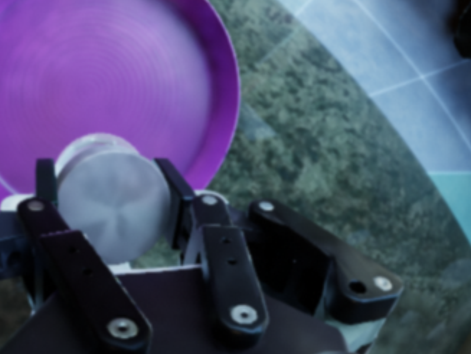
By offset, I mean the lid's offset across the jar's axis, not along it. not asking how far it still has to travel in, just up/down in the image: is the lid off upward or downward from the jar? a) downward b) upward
a
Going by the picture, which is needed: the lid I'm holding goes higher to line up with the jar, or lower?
higher
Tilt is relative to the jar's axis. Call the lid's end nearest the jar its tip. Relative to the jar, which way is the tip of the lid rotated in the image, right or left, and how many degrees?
Left, 13.8 degrees
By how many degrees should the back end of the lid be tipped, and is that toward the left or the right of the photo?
13.8°, toward the left.
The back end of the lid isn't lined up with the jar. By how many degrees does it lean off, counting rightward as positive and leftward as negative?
+13.8°
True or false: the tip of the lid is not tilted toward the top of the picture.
False
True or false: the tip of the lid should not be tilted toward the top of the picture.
True
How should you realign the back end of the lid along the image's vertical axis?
Tilt it up
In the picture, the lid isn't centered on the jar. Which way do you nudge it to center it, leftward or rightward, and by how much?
Leftward, 4.6 mm
